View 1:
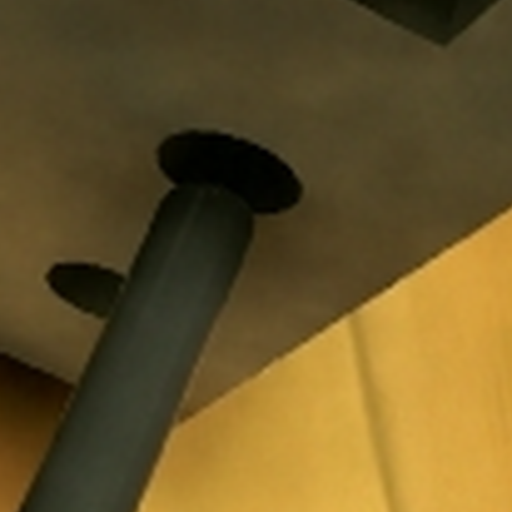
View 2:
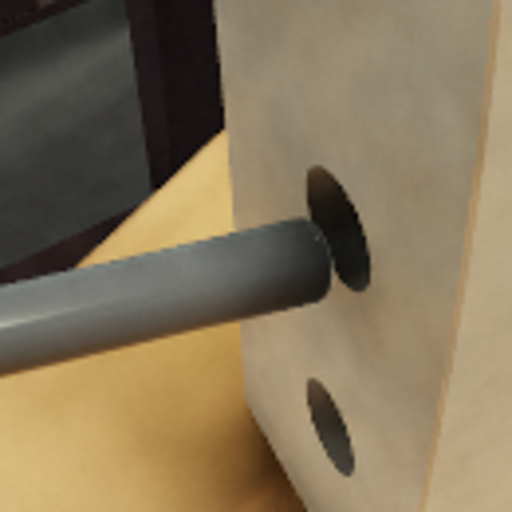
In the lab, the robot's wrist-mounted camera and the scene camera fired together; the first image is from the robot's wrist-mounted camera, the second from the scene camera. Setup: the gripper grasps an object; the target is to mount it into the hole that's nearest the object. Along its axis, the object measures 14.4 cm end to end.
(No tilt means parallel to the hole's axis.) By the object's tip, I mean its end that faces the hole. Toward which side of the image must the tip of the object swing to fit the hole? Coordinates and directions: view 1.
Left
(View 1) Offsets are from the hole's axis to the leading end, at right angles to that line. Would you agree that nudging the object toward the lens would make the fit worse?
No
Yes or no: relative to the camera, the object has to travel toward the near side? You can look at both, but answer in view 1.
Yes
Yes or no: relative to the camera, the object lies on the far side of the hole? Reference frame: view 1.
Yes
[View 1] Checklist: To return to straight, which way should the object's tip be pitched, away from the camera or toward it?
The tip should be pitched 6° toward the camera.
